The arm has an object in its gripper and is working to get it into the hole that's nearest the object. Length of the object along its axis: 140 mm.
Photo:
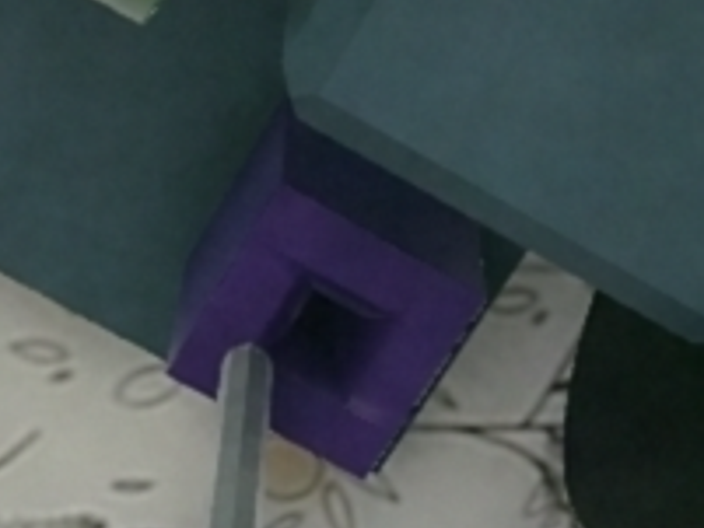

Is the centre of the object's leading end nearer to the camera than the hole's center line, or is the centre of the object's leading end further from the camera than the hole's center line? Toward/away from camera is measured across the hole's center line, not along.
Further
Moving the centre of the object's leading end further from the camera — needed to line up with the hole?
No
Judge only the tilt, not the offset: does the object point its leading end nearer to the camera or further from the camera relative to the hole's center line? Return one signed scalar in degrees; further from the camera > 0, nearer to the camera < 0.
7
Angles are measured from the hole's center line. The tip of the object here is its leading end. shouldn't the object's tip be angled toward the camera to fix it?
yes
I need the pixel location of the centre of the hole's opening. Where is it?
(324, 337)
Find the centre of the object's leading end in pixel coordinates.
(247, 362)
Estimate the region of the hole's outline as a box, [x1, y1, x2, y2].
[254, 271, 394, 401]
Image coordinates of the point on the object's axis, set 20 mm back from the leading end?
(242, 417)
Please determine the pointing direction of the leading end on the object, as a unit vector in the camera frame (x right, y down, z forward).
[0.04, -0.39, 0.92]
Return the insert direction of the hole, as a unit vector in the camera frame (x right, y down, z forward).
[0.05, -0.50, 0.86]
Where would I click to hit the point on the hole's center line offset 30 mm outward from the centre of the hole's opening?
(321, 455)
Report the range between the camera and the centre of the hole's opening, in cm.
24.8 cm
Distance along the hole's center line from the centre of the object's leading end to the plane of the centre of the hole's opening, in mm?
5 mm
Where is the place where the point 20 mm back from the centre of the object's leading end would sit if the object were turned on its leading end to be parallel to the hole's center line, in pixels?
(239, 441)
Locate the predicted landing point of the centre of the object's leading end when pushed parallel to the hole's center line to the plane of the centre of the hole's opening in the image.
(249, 344)
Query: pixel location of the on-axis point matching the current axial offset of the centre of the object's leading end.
(323, 355)
